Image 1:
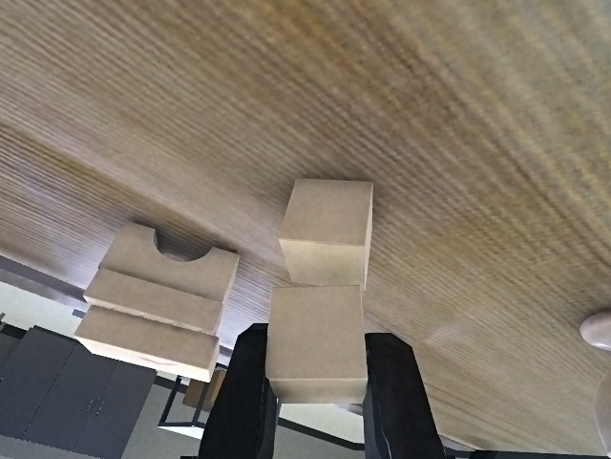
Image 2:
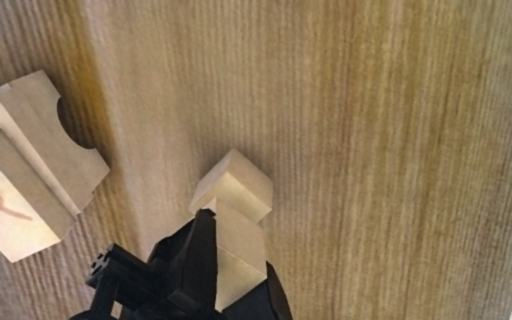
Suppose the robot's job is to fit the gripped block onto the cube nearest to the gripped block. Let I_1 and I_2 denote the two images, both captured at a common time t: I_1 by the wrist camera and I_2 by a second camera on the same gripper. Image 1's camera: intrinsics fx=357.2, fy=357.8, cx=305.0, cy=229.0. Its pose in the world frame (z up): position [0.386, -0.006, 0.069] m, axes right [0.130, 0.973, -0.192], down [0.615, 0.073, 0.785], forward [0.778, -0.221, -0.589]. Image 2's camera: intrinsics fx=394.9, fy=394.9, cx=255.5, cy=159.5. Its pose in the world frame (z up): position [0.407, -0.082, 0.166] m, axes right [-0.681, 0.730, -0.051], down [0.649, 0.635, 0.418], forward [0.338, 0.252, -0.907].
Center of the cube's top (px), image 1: [323, 267]
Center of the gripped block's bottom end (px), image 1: [318, 303]
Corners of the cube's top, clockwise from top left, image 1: [276, 239], [365, 246], [365, 291], [291, 283]
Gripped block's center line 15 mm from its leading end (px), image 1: [318, 345]
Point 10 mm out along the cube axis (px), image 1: [319, 291]
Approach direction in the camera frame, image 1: [0.19, -0.78, 0.59]
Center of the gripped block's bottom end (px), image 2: [219, 230]
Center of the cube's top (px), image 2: [229, 210]
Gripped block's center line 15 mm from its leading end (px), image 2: [218, 254]
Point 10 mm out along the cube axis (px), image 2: [227, 221]
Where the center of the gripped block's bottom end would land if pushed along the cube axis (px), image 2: [222, 215]
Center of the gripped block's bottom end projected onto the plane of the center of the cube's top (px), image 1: [324, 274]

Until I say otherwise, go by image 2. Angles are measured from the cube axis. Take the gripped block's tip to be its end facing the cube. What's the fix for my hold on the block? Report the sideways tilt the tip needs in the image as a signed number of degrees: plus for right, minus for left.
7.8°

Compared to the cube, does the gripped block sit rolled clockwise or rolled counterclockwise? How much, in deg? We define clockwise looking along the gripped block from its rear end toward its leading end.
1.0° clockwise

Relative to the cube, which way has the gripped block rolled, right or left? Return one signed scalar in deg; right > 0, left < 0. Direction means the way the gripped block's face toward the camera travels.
+1.0

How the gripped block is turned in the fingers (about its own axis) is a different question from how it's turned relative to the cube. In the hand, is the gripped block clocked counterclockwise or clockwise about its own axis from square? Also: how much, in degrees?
5.2° counterclockwise

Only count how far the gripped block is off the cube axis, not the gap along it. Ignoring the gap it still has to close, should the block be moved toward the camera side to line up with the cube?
Yes

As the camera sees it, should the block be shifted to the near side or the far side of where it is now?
the near side

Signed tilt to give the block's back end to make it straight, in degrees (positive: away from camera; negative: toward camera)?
-5.7°

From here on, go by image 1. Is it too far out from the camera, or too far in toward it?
Too far out from the camera, 4.9 mm.

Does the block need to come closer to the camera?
Yes.
